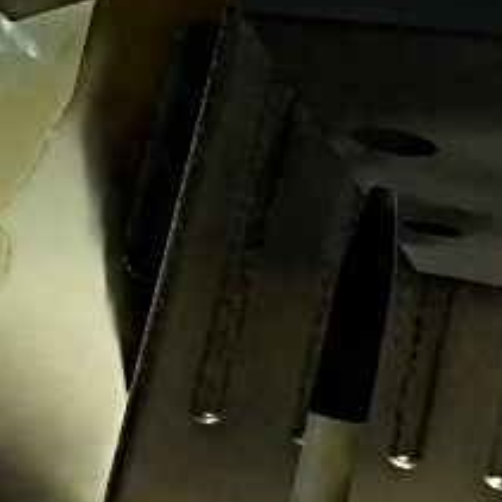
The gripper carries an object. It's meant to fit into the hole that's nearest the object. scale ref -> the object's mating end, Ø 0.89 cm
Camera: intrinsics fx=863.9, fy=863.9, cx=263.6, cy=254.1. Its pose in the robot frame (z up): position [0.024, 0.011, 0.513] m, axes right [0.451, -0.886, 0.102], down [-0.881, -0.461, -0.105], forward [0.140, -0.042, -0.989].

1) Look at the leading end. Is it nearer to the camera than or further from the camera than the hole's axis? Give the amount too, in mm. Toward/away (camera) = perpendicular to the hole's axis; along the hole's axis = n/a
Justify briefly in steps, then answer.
Leading end at (383,189), hole at (392,142)
Gap along the axis ≈ 6.7 mm
Pushed straight in, it lands at (392,145)
Its miss has a component of 3.2 px further from the camera
Scale that way ≈ 1.89 px/mm
Offset = 3.2 / 1.89 = 1.7 mm
=> Further, 1.7 mm

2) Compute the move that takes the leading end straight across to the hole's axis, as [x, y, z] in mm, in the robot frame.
[-0.1, 0.4, 1.6]

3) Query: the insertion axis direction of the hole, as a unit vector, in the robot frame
[0.97, 0.25, 0.00]

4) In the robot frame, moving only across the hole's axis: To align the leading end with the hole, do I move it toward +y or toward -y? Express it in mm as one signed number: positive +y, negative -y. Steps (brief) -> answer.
Move to the right ≈ -0.1 mm, along [0.25, -0.95, 0.20]
Move further from the camera ≈ -1.7 mm, along [0.05, -0.19, -0.98]
y: -0.1 × -0.95 + -1.7 × -0.19 = 0.4 mm
=> 0.4

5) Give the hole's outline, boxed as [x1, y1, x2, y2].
[349, 127, 437, 156]

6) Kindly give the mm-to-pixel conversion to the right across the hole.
6.9

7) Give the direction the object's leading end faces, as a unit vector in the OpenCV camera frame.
[0.21, -0.97, 0.10]

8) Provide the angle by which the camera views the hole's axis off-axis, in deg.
74°

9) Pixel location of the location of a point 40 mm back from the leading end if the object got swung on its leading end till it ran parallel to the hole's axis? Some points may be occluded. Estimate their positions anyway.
(328,460)
